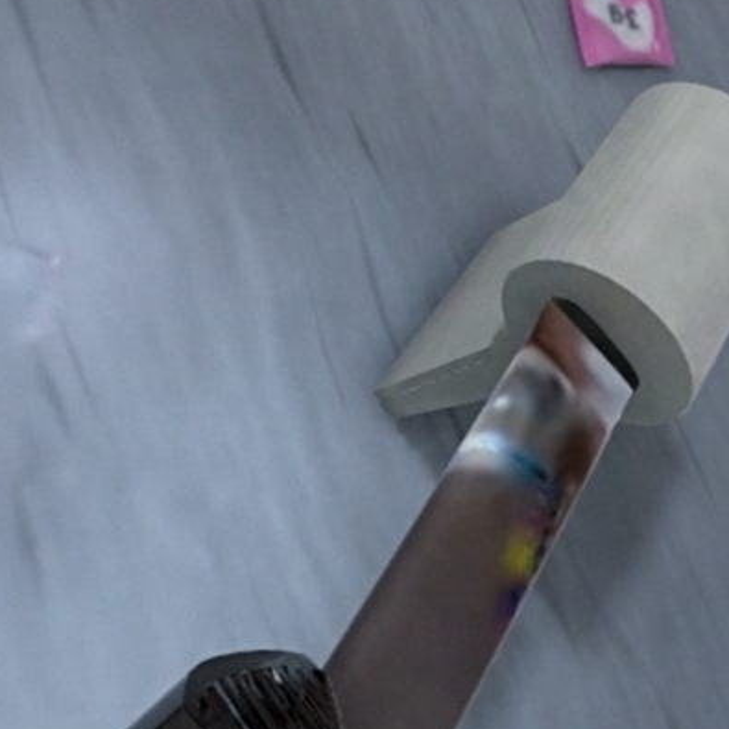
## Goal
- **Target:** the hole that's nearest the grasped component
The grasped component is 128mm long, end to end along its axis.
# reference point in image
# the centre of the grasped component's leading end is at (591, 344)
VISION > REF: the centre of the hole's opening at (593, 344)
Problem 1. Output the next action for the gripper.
Tilt the grasped component's rear end 2 degrees to the left, pivoting on its leading end. Shift the grasped component 4.5 mm away from the viewer. Then slide it straight in.
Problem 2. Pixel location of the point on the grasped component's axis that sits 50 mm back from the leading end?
(443, 603)
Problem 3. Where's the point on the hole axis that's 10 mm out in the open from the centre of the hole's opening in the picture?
(566, 386)
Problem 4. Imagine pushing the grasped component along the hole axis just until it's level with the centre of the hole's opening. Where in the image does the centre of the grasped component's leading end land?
(600, 331)
